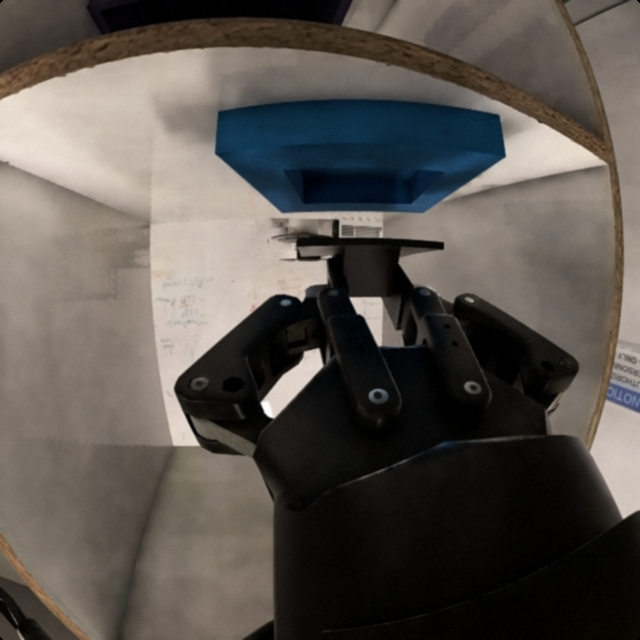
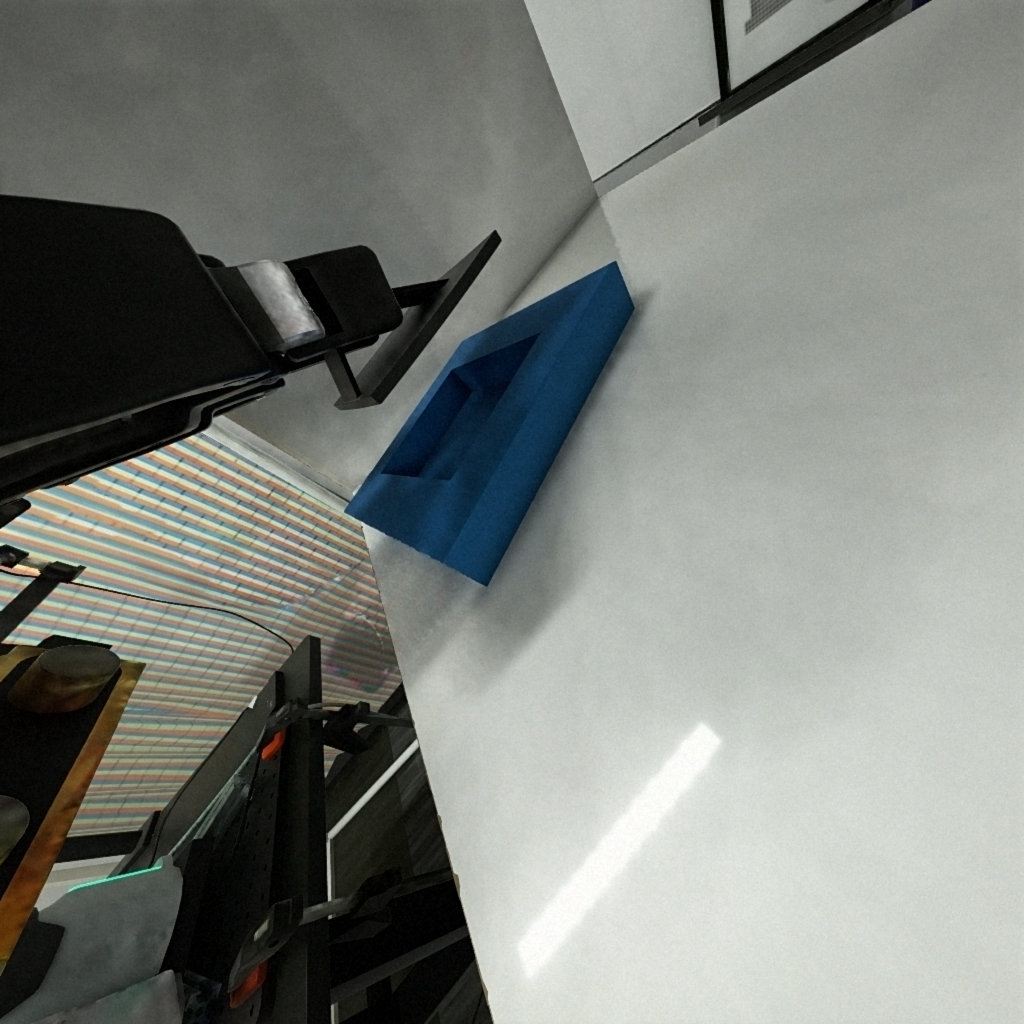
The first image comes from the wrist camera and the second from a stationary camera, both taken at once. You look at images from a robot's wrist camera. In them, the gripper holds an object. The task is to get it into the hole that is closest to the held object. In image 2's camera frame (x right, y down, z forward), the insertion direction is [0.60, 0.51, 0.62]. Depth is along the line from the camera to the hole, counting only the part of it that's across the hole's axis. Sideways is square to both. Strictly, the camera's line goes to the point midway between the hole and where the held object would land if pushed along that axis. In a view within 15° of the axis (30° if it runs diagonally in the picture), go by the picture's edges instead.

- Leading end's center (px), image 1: (361, 244)
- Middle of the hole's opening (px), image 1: (360, 188)
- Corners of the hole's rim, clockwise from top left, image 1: (282, 169), (445, 171), (410, 204), (303, 203)
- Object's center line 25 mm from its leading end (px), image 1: (361, 290)
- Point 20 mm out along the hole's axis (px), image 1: (361, 226)
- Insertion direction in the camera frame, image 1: [-0.01, -0.99, -0.16]
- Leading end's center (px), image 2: (410, 341)
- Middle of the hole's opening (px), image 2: (451, 411)
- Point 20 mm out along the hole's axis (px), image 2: (414, 375)
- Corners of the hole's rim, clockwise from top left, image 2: (451, 369), (541, 332), (450, 480), (380, 473)
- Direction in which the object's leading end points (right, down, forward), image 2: [0.61, 0.49, 0.62]
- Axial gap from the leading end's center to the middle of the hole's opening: 28.2 mm
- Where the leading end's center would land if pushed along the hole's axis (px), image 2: (461, 395)
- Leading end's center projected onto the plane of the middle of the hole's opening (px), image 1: (360, 193)

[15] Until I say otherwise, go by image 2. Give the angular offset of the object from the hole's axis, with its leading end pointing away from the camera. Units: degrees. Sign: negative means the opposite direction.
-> 0

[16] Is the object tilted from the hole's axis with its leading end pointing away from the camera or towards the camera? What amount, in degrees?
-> 0°

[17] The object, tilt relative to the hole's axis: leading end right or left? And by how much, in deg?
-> Right, 1°

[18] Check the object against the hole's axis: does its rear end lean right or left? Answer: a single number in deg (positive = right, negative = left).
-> -1

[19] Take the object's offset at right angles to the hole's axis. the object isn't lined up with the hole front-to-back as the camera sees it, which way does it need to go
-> forward, toward the camera

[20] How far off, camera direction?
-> 4.4 mm too far from the camera.

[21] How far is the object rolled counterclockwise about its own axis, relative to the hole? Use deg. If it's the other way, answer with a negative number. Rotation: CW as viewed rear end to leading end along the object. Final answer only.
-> -6

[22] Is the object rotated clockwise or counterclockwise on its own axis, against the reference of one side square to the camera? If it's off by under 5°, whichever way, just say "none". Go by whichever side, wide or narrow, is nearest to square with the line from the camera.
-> Counterclockwise
